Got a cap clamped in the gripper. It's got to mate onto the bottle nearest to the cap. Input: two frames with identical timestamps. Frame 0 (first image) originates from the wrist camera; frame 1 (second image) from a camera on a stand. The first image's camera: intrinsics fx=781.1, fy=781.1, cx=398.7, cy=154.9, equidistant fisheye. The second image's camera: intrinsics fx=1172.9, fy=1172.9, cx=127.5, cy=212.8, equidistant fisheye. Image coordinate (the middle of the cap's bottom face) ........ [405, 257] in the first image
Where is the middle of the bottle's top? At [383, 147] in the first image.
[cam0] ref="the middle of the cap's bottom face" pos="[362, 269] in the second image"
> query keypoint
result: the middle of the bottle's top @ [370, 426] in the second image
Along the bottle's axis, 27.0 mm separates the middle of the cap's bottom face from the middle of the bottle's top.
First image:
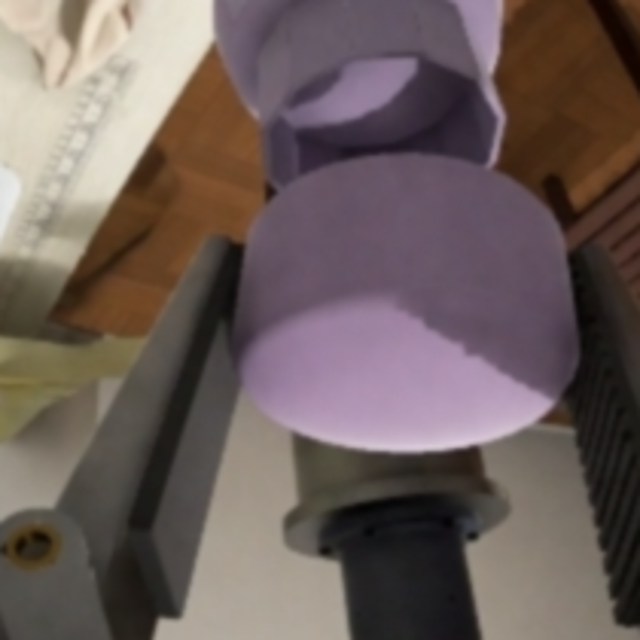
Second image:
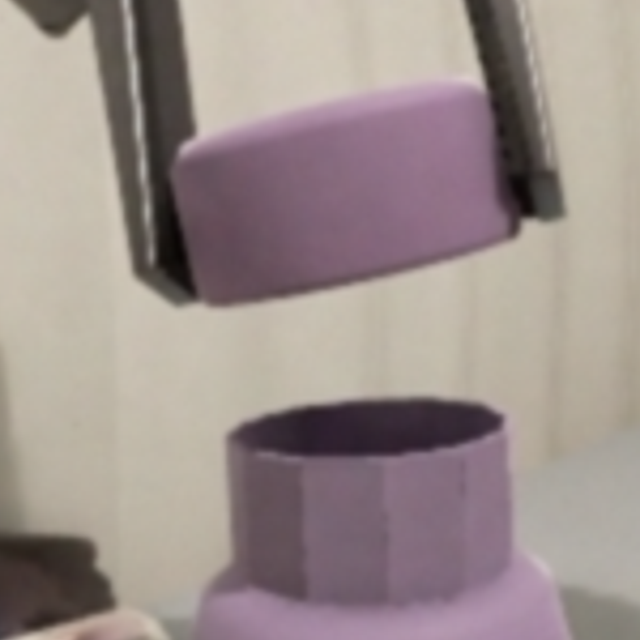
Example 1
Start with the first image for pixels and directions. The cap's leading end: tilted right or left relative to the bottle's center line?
Right
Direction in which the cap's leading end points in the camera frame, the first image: [0.01, -0.73, 0.68]
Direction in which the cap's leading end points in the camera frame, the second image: [0.23, 0.97, -0.03]
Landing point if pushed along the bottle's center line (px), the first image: [384, 148]
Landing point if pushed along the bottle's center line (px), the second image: [371, 426]
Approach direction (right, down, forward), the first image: [-0.15, -0.72, 0.68]
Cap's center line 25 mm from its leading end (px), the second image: [328, 124]

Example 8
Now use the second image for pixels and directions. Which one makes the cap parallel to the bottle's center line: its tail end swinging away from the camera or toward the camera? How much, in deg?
Toward, 1 degree
